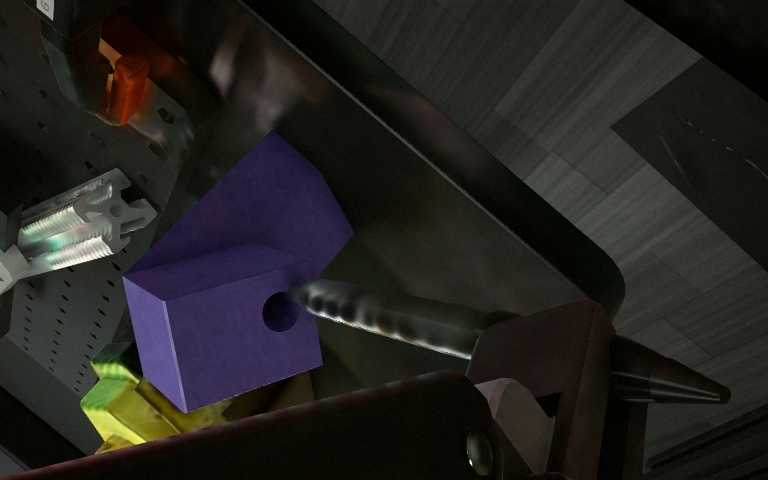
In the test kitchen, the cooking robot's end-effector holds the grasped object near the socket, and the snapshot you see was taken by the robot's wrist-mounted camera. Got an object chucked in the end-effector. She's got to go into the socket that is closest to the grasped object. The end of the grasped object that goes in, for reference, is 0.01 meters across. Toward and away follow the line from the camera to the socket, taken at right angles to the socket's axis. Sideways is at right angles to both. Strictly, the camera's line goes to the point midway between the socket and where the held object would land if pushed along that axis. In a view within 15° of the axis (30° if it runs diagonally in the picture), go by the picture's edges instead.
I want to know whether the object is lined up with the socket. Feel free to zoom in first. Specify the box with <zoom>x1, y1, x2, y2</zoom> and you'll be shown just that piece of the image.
<zoom>240, 230, 370, 360</zoom>
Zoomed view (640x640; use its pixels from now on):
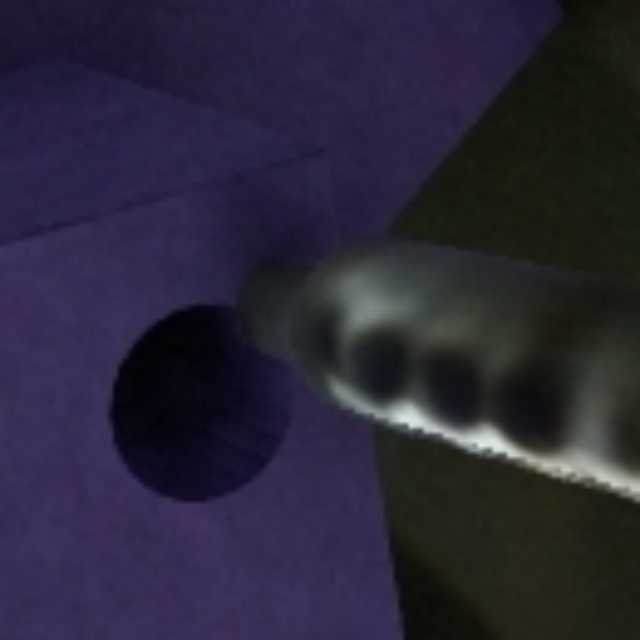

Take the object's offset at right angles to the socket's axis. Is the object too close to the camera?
No.

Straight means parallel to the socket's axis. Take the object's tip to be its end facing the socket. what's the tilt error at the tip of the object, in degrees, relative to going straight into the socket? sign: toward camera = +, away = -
-7°

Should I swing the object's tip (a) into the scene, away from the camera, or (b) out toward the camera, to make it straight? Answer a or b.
b

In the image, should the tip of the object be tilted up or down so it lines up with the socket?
up
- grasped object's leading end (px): (284, 305)
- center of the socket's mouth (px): (203, 402)
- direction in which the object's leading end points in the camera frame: [-0.47, -0.04, 0.88]
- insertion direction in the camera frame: [-0.54, -0.14, 0.83]
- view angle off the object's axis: 23°
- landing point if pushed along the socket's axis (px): (272, 300)
